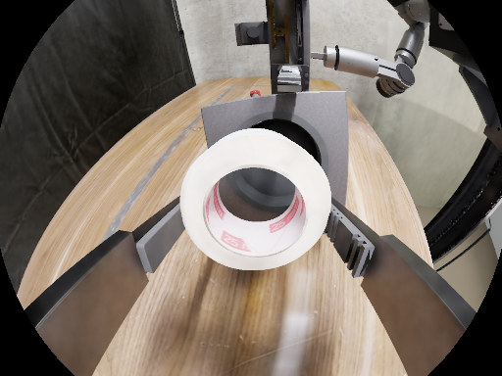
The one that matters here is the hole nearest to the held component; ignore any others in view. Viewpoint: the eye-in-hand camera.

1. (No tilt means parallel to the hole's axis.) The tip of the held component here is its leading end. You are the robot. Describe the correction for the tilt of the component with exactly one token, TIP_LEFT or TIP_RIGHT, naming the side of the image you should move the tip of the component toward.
TIP_RIGHT
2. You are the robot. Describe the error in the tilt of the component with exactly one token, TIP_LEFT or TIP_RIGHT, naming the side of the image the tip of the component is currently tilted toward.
TIP_LEFT
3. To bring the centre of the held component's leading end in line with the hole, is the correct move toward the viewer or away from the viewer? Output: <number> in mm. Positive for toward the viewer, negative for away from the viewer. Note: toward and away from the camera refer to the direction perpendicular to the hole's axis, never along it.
7
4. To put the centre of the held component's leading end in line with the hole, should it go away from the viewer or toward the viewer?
toward
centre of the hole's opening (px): (275, 165)
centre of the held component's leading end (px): (254, 188)
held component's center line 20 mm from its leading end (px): (253, 206)
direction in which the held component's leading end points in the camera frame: [0.03, -0.40, 0.92]
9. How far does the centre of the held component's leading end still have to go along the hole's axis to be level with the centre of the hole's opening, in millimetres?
Can't tell exactly from this far: roughly 24 to 38 mm. A closer look would settle it.
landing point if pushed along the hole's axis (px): (262, 170)
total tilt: 10 degrees
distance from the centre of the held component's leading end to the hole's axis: 10 mm
